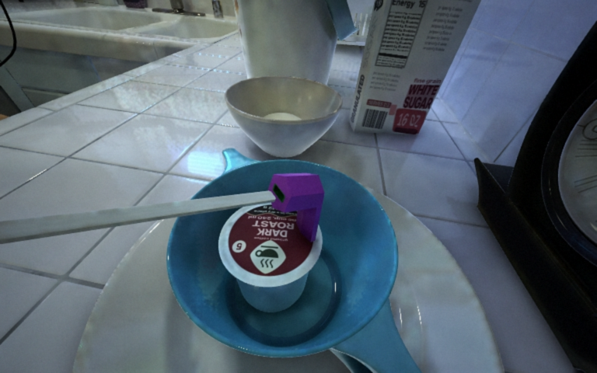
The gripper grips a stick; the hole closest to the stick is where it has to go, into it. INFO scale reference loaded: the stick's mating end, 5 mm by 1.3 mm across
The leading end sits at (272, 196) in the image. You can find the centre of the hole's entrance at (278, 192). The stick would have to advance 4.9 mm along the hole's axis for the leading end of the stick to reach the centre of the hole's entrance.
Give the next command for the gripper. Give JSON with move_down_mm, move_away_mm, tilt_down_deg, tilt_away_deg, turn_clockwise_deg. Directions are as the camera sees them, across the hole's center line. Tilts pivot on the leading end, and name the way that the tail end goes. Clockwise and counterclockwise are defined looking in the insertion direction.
{"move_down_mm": -0.9, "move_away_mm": 3.7, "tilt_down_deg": -1, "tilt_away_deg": 0, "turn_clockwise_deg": 0}
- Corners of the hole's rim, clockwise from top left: (275, 184), (284, 195), (281, 201), (273, 190)
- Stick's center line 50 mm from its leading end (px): (61, 222)
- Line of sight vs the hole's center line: 56 deg
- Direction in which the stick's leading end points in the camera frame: [0.77, -0.08, 0.63]
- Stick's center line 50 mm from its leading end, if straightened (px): (61, 218)
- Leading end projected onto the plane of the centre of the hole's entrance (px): (284, 194)
